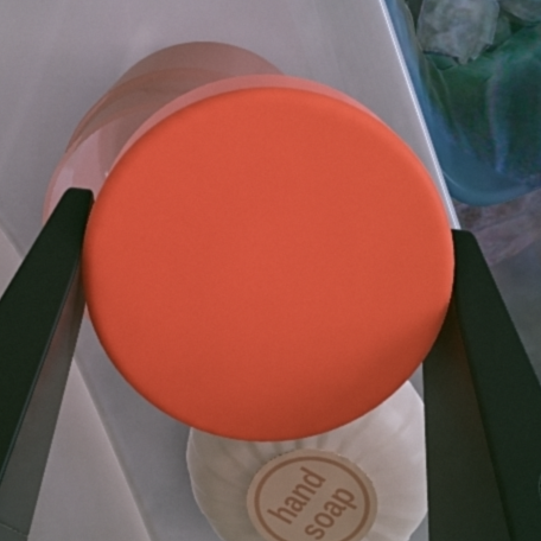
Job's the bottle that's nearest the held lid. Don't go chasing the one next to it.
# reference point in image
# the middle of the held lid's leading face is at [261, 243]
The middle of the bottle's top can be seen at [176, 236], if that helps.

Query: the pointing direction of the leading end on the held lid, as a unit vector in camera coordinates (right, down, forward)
[0.02, -0.25, 0.97]

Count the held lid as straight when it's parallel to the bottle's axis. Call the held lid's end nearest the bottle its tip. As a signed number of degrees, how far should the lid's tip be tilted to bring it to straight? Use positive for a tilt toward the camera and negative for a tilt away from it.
+7°

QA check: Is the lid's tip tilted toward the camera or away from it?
The tip is tilted 7° away from the camera.

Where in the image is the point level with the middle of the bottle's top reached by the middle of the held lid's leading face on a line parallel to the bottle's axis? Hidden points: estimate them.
[263, 229]

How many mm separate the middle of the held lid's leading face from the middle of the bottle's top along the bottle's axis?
6.5 mm

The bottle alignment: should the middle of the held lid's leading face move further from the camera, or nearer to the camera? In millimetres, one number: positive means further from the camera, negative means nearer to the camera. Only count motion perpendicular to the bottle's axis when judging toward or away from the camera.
4.9

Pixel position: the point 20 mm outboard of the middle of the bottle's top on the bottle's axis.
[160, 284]

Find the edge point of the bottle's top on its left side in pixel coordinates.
[42, 206]

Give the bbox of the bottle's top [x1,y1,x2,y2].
[41, 102, 314, 357]

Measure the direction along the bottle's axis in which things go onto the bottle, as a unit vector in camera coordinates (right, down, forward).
[0.10, -0.35, 0.93]

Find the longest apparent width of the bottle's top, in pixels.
274 px

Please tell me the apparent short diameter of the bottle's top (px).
250 px

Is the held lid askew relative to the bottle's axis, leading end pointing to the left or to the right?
left

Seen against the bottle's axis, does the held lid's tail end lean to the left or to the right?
right

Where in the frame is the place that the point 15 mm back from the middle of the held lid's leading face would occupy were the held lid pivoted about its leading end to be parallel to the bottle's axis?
[258, 280]
